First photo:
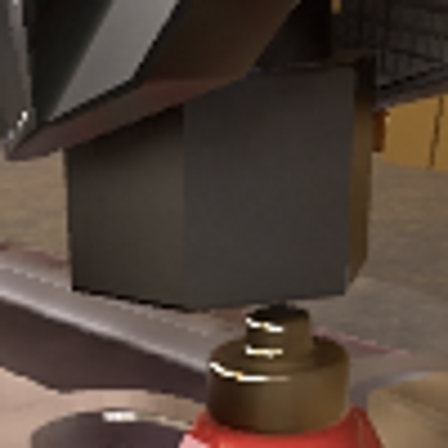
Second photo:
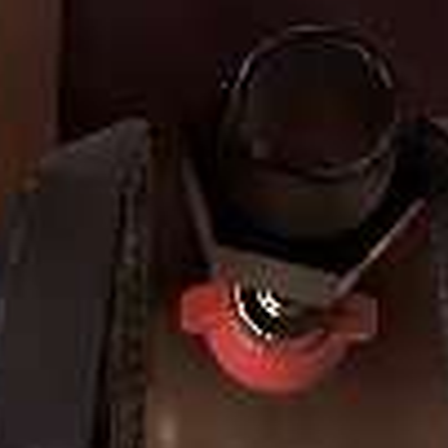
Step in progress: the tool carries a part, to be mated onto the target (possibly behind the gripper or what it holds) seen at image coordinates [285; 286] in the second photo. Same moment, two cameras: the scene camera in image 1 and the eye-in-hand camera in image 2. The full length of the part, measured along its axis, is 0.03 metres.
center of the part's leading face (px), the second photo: [290, 201]
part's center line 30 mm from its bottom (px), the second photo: [319, 102]
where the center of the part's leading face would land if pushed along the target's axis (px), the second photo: [290, 202]
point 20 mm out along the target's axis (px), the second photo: [298, 246]
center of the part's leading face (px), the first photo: [221, 277]
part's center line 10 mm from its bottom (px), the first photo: [221, 145]
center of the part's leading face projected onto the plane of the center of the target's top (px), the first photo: [221, 285]
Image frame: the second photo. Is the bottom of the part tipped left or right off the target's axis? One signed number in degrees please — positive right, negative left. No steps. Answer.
-1
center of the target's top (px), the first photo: [278, 311]
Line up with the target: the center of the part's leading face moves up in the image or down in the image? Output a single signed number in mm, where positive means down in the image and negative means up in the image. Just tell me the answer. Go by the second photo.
+9.4
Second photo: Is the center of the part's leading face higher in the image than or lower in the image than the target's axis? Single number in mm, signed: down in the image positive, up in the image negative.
-9.4
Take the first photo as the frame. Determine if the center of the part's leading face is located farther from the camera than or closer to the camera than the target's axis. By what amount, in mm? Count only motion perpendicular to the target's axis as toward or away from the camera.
farther, 8.4 mm
